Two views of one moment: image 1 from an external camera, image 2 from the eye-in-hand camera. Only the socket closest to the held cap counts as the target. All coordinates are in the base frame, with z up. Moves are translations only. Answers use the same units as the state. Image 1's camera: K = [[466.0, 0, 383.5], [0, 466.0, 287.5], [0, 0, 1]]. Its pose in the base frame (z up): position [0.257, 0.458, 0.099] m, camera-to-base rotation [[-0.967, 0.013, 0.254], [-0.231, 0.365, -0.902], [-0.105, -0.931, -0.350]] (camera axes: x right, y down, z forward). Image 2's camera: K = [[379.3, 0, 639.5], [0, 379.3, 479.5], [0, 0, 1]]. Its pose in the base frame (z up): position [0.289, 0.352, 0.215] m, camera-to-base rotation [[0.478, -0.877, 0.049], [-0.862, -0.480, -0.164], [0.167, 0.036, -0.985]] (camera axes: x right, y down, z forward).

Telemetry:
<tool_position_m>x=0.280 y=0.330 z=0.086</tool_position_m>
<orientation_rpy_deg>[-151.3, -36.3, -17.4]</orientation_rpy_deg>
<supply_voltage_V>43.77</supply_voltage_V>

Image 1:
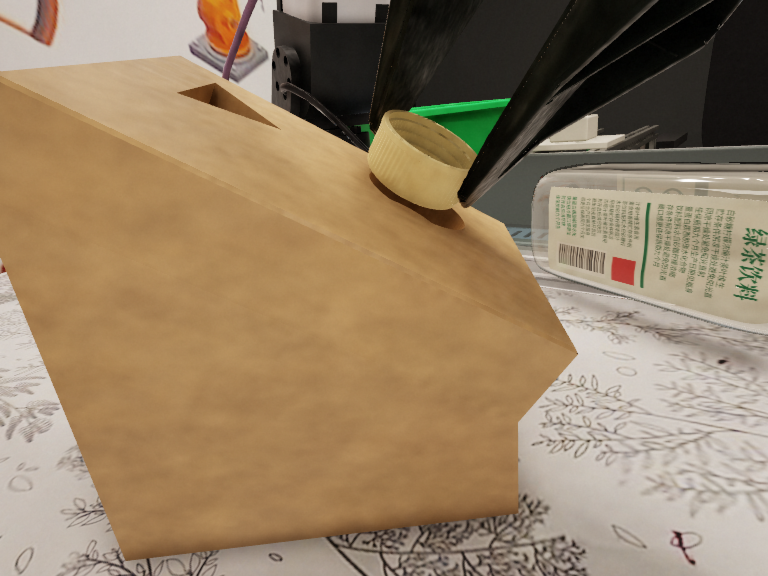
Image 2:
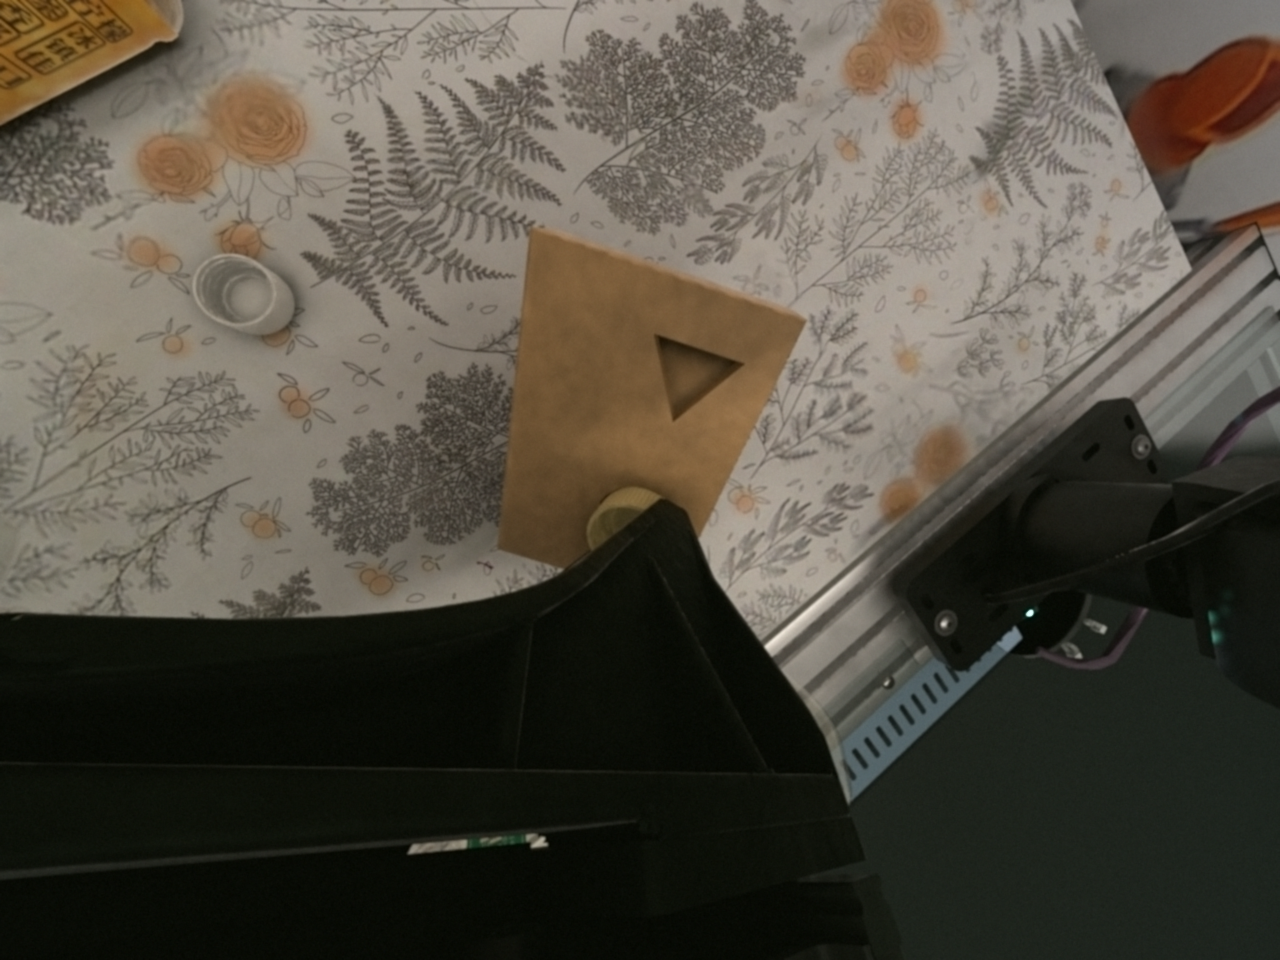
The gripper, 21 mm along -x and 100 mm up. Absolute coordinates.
x=0.259 y=0.330 z=0.186
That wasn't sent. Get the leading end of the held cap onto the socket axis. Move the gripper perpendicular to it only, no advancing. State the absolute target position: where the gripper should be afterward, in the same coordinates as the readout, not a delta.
x=0.277 y=0.330 z=0.084
